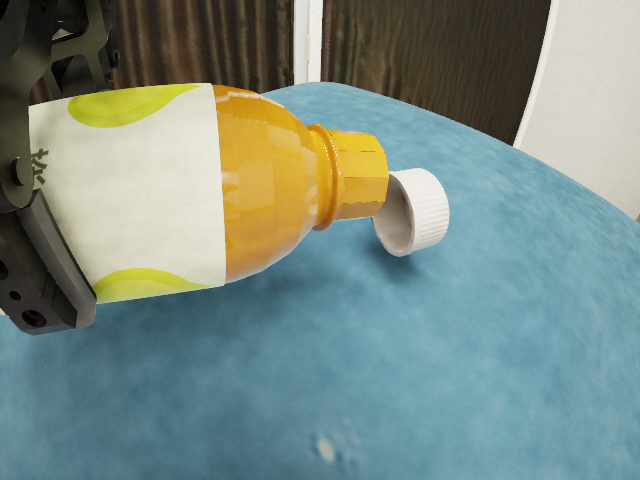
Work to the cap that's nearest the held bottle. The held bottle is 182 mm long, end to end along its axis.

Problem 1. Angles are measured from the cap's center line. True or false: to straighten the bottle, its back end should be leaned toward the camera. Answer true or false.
false

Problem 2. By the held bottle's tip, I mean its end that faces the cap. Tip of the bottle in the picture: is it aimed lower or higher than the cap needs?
lower

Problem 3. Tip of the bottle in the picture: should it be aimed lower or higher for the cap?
higher

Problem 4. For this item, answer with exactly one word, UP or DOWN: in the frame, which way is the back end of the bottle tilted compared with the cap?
UP

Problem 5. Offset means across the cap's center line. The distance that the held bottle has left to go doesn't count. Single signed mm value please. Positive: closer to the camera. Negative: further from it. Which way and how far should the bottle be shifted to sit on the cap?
-16

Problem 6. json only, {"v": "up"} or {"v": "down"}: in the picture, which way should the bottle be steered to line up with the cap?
{"v": "down"}

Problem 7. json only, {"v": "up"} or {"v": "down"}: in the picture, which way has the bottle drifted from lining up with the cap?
{"v": "up"}
